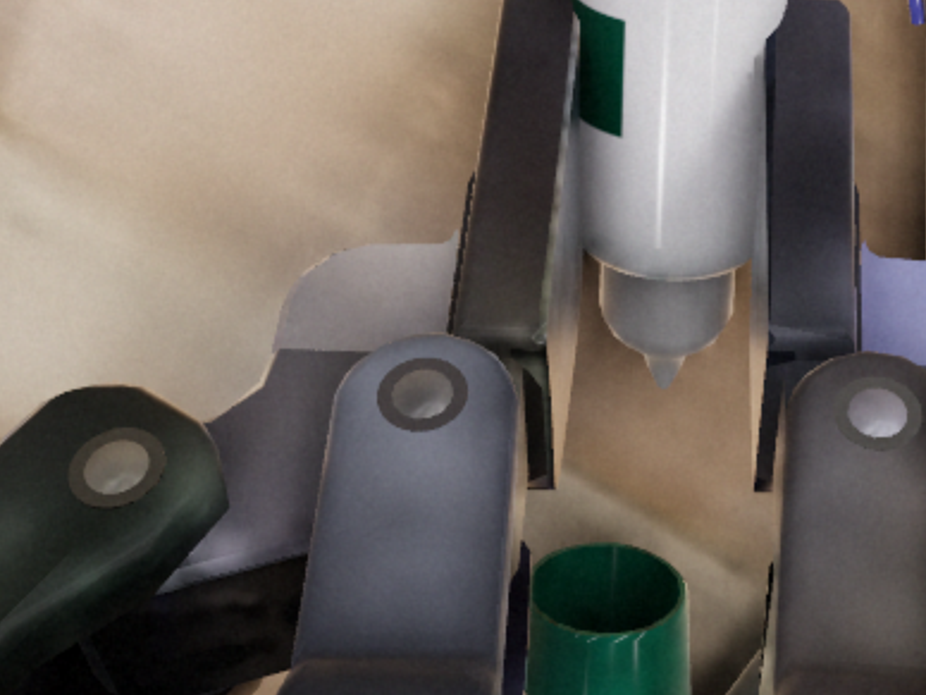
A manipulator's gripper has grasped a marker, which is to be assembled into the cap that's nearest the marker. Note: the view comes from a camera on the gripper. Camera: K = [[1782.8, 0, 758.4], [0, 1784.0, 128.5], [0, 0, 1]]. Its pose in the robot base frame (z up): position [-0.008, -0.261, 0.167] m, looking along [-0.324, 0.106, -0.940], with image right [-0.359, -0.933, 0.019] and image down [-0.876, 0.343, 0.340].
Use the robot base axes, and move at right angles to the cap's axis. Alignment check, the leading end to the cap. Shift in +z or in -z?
+z

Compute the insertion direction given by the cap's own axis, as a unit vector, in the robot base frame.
[-0.90, 0.43, 0.00]

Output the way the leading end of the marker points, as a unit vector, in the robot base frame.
[-0.90, 0.42, -0.09]

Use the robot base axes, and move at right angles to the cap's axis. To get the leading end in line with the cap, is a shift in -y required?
No

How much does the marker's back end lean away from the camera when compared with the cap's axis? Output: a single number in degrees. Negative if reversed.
-5

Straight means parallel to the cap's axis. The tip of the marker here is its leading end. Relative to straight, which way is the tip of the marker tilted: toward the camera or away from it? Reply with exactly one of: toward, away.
away

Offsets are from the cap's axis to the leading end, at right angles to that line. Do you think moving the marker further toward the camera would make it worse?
No

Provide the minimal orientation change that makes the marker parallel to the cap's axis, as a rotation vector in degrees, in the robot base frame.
[2, 4, -1]
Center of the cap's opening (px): [605, 588]
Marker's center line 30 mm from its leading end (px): [681, 84]
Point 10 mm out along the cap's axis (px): [611, 495]
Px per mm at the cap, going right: 10.7

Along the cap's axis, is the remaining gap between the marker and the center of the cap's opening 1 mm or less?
No
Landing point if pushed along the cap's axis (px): [649, 572]
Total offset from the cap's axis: 5.0 mm
